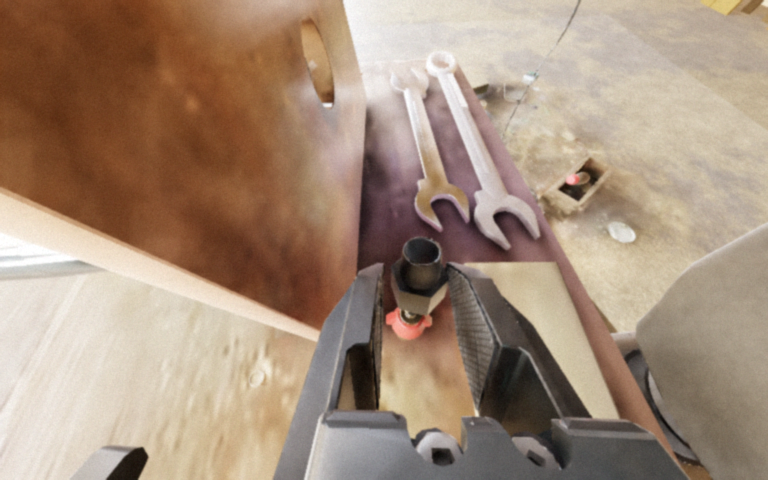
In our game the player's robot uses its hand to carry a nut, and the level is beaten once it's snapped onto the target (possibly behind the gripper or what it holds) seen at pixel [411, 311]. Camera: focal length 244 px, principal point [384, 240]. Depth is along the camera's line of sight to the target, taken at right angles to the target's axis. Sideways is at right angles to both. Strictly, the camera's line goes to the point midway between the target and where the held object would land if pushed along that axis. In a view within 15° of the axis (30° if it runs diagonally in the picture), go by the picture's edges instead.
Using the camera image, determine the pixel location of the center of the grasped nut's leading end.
[417, 291]
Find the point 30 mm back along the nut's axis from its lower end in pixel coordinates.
[422, 250]
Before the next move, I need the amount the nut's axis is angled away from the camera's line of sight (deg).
31°
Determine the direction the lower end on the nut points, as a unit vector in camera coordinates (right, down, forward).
[0.03, 0.67, 0.74]
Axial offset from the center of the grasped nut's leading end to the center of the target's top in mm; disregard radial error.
3.8 mm
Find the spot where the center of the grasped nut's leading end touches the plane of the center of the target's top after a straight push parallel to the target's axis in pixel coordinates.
[416, 294]
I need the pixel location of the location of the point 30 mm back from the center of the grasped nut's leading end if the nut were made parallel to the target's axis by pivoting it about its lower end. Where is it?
[425, 265]
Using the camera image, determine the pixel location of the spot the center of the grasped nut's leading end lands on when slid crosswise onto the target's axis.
[412, 308]
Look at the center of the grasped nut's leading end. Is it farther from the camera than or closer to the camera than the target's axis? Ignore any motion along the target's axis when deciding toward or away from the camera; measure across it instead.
Farther
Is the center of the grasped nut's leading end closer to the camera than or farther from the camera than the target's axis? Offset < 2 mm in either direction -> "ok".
Farther
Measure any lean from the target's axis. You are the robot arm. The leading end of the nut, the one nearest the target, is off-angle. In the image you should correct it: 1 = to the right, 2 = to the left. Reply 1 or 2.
2
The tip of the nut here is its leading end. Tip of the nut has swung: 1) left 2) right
2
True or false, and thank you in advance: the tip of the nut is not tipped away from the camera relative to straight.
True
